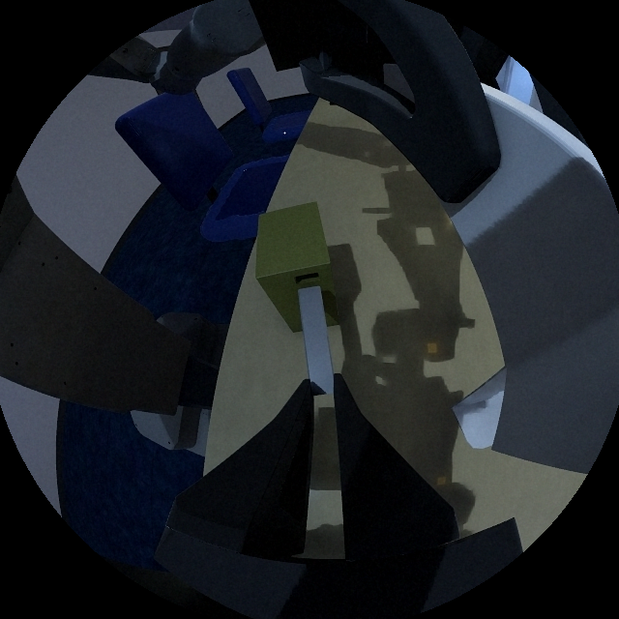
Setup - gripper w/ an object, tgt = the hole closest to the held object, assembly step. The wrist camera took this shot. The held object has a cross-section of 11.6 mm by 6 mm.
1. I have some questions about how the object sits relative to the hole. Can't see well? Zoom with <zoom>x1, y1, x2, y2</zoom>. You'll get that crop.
<zoom>260, 270, 370, 380</zoom>
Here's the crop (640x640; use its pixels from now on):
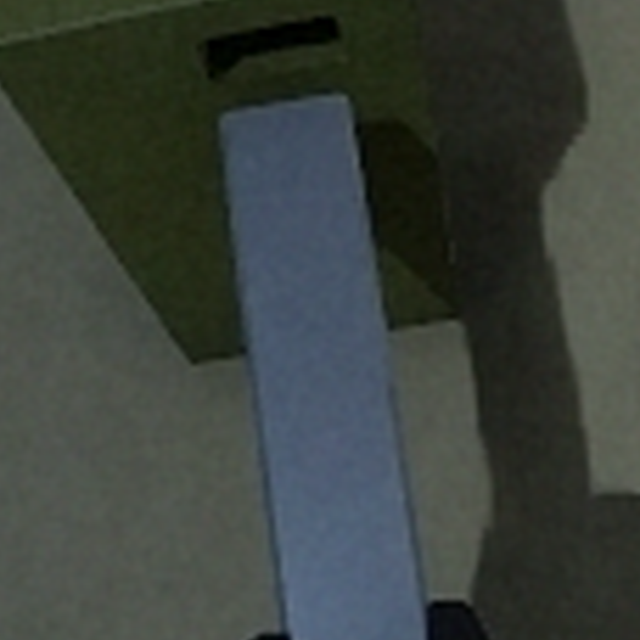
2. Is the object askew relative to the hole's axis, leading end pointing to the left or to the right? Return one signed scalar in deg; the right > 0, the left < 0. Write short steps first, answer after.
Leading end at (286, 118)
30 mm back along its center line: (332, 443)
If it were straight, that would be at (326, 435)
The difference has a component of 5.1 px to the right
At about 12.42 px/mm, that's 5.1 / 12.42 = 0.4 mm
Its rear end leans asin(0.4 / 30) = 1° that way, so its leading end points to the left
Final answer: -1
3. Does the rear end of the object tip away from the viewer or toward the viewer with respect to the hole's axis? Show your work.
If it were straight, the object would be seen about 58° from end-on
It's seen about 62° from end-on
Its rear end leans 62 - 58 = 4° away from the viewer, so its leading end points toward the viewer
Final answer: Away
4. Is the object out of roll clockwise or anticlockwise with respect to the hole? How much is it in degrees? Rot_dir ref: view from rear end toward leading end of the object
Clockwise, 3 degrees
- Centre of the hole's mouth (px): (272, 50)
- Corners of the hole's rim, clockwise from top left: (193, 41), (336, 13), (347, 59), (211, 86)
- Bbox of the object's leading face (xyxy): [217, 91, 352, 143]
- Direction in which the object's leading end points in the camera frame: [-0.12, -0.91, 0.39]
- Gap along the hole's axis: 5.6 mm
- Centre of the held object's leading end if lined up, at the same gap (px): (278, 102)
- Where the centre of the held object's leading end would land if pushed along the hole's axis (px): (279, 67)
